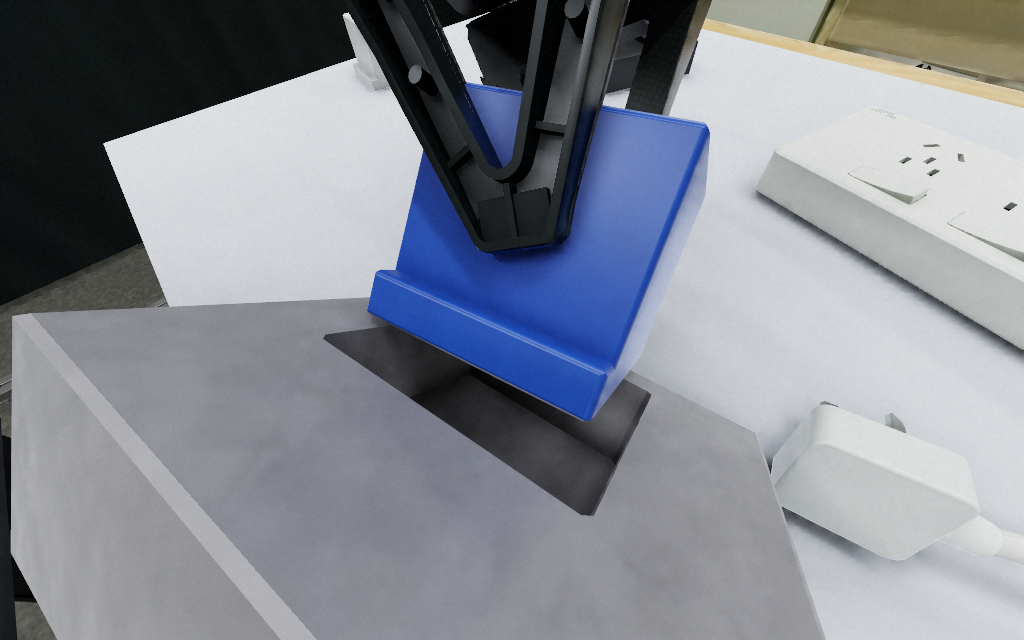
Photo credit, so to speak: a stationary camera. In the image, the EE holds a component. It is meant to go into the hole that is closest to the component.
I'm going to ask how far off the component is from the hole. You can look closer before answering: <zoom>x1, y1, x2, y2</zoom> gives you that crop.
<zoom>170, 50, 760, 640</zoom>
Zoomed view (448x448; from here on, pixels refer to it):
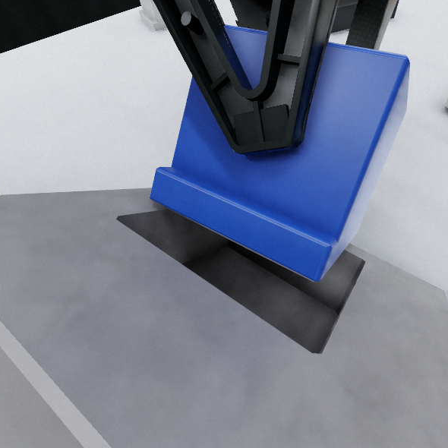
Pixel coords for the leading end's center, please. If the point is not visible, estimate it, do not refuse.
[269, 220]
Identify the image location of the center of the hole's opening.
[265, 243]
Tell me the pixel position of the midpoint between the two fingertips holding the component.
[303, 150]
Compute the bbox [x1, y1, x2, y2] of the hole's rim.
[112, 198, 366, 358]
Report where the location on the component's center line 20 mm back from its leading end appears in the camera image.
[290, 156]
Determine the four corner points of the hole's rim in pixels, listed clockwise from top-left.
[112, 216], [244, 198], [366, 260], [319, 358]
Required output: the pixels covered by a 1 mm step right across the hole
3.8
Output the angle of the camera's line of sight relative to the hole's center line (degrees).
68°
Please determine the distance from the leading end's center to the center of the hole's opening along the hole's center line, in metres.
0.0025 m
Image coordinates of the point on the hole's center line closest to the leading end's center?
[268, 235]
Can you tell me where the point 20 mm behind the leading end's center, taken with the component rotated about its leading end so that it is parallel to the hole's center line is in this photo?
[294, 157]
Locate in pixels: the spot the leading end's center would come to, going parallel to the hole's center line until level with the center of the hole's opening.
[266, 227]
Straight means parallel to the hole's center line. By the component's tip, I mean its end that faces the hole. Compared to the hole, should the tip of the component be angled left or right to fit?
Left.
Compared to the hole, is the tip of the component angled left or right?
Right.
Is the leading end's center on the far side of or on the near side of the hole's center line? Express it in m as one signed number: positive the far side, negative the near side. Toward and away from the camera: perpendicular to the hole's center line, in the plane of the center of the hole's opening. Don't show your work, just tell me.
0.0121
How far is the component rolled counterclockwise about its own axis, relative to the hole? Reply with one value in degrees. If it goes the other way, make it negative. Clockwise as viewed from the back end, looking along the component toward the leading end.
1
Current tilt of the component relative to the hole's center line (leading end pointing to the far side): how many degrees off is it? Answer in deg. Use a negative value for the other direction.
-1
